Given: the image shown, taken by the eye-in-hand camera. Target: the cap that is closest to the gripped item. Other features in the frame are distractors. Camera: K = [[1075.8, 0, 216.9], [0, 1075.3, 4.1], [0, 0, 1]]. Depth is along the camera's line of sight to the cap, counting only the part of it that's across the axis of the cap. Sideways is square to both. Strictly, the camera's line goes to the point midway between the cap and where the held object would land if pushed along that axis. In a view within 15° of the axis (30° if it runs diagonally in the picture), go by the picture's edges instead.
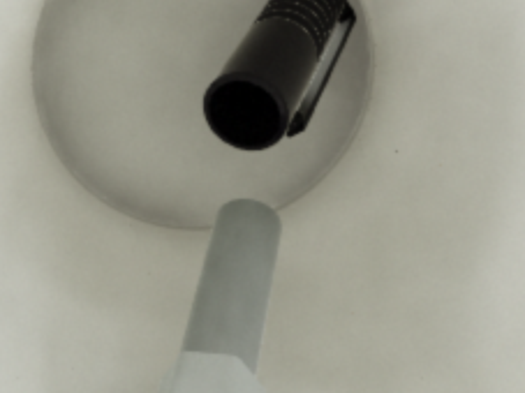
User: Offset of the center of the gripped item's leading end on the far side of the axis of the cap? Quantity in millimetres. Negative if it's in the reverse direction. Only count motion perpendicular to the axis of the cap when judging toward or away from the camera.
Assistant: 7
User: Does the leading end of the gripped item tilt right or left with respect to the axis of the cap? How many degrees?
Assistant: left, 9°
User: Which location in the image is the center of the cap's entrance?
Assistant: (244, 113)
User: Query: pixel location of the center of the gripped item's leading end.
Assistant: (248, 225)
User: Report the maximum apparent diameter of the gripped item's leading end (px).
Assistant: 69 px
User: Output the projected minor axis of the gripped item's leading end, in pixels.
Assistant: 52 px
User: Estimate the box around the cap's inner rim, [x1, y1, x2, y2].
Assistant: [208, 80, 280, 145]
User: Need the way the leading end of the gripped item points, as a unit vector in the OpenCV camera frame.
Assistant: [0.17, -0.48, 0.86]
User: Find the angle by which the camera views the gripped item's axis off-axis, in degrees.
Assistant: 41°
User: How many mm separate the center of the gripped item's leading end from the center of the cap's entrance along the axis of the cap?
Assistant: 13 mm
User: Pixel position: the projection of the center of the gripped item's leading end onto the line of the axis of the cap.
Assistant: (216, 162)
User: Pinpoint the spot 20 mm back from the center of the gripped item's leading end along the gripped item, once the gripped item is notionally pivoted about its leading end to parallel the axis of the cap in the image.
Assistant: (198, 328)
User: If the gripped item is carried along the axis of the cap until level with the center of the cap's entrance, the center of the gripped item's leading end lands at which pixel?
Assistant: (273, 173)
